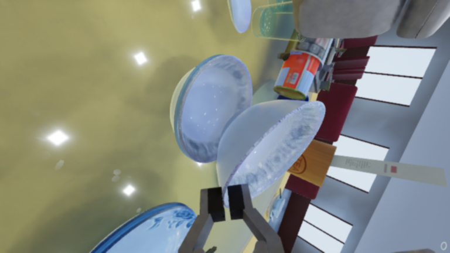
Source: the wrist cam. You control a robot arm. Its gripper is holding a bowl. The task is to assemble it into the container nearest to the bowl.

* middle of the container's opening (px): [224, 113]
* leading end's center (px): [241, 127]
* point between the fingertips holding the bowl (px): [224, 188]
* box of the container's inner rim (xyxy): [181, 58, 251, 160]
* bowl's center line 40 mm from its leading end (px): [270, 155]
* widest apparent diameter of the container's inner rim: 107 px
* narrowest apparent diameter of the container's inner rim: 63 px
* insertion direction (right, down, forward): [-0.78, -0.30, 0.54]
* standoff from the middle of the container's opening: 23 mm
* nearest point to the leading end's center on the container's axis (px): [242, 119]
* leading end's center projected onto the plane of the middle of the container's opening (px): [222, 121]
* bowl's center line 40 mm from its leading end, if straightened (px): [279, 142]

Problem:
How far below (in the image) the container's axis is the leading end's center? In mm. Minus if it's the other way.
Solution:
+8

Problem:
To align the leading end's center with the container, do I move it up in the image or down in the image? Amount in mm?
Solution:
up, 8 mm

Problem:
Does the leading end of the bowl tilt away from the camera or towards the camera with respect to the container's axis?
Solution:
away

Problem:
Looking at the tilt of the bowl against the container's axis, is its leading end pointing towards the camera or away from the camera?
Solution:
away

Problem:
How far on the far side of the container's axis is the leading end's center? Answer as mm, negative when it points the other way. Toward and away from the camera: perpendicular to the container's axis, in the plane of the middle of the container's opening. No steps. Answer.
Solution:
+3
